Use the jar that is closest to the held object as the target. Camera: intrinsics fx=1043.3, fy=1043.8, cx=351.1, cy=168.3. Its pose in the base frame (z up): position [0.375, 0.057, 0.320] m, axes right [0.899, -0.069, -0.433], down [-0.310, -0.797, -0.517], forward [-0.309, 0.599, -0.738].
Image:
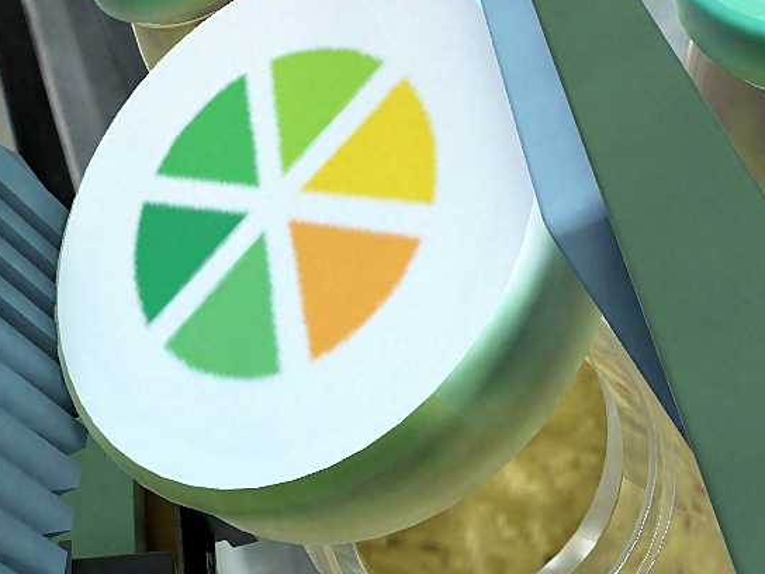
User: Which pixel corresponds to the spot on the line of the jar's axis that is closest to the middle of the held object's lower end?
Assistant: (305, 305)

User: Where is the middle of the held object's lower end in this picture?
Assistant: (347, 255)

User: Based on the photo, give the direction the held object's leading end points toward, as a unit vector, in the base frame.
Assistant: [0.08, 0.08, -0.99]

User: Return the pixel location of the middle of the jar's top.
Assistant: (446, 432)

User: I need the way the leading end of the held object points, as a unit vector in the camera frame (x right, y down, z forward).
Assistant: [0.50, 0.43, 0.75]

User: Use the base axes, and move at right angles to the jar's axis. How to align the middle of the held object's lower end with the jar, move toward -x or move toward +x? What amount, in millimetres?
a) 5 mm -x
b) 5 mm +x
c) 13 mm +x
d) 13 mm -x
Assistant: a

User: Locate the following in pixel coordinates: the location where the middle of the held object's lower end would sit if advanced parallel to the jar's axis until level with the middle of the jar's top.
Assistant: (477, 392)

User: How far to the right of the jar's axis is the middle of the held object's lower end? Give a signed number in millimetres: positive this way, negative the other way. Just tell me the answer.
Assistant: 4

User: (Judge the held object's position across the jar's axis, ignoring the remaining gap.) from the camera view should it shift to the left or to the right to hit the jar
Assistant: to the left

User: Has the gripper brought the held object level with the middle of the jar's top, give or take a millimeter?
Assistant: No

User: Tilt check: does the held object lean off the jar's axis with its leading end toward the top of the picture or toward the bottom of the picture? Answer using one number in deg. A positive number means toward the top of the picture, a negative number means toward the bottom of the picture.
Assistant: 5

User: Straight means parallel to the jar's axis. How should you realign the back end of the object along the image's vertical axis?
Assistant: Tilt it up

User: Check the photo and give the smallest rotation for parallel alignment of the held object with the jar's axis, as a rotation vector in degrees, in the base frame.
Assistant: [-4, 5, 0]

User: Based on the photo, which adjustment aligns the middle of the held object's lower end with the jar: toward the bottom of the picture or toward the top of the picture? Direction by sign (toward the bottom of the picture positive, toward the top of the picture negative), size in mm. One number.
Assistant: 4

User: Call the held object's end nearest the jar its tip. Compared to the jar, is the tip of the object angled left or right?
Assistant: Right.

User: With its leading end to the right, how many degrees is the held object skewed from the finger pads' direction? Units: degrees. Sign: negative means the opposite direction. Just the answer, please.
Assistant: 2
